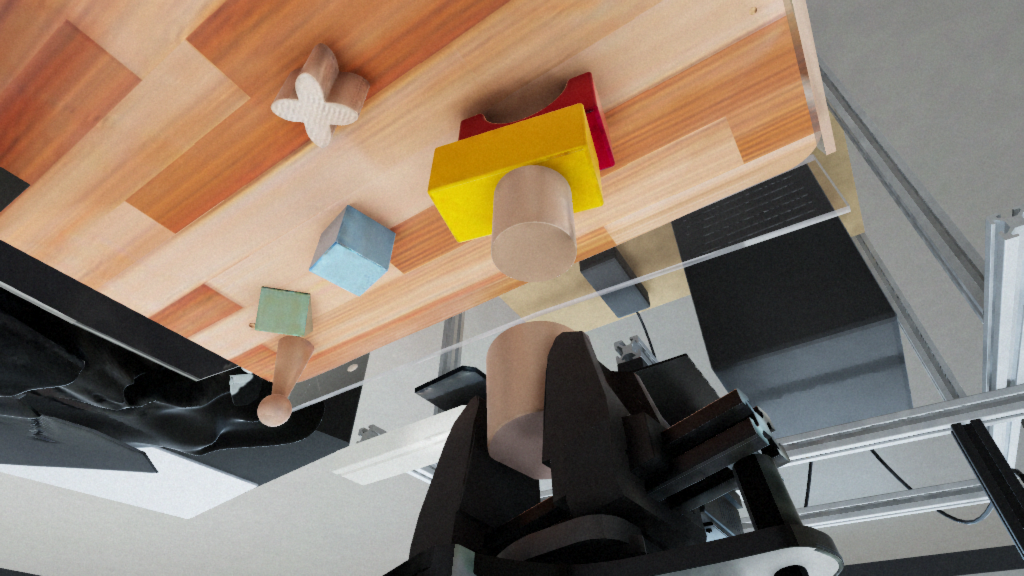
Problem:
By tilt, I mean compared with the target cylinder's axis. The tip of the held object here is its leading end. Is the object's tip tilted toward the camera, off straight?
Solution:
No.
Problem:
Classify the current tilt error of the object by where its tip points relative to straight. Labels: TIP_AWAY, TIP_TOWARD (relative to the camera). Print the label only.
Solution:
TIP_AWAY
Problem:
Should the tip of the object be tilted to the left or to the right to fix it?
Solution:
The tip should be tilted to the right.
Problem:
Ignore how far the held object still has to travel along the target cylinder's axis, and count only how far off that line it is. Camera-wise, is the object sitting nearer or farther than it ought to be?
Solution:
farther
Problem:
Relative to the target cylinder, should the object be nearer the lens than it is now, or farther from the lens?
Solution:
Nearer
